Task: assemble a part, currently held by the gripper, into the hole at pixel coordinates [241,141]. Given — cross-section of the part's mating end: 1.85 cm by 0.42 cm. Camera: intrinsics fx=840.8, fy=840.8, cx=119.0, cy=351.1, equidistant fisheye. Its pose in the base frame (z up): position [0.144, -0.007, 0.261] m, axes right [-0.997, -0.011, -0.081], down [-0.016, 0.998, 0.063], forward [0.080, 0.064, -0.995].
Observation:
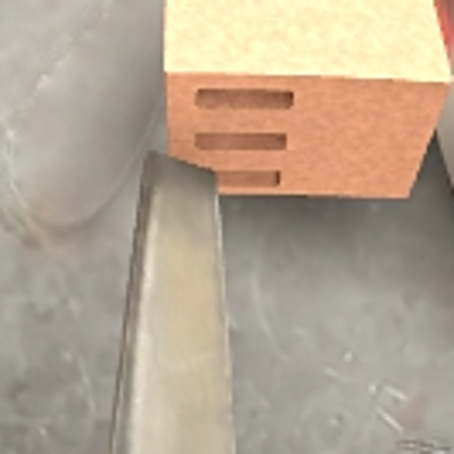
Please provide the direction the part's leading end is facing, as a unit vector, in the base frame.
[0.00, -0.74, -0.67]
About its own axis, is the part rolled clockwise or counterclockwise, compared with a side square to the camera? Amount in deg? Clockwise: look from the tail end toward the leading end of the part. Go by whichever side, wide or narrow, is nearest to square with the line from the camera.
20° clockwise
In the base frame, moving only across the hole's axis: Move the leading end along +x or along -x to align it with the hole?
-x
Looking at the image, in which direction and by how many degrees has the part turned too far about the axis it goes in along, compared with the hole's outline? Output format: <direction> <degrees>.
clockwise 21
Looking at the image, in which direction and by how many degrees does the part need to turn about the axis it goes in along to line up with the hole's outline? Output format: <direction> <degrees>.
counterclockwise 21
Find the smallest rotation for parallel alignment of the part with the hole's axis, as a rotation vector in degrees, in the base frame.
[-15, 0, 0]
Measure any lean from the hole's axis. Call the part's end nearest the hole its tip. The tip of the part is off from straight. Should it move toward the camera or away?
toward
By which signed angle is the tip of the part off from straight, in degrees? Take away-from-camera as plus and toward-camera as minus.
+15°
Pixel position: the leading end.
(179, 166)
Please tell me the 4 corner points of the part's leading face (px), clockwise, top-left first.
(148, 149), (217, 170), (210, 182), (142, 161)
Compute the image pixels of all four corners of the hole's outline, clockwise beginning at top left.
(195, 132), (287, 133), (285, 151), (195, 149)
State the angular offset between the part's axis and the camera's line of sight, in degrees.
39
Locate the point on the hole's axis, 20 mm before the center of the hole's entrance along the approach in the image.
(243, 213)
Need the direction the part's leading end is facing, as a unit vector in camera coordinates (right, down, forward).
[0.06, -0.78, 0.62]
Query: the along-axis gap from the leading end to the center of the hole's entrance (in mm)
8.6
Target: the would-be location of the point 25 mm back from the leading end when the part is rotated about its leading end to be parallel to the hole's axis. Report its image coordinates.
(178, 261)
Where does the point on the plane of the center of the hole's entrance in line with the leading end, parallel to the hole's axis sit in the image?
(180, 136)
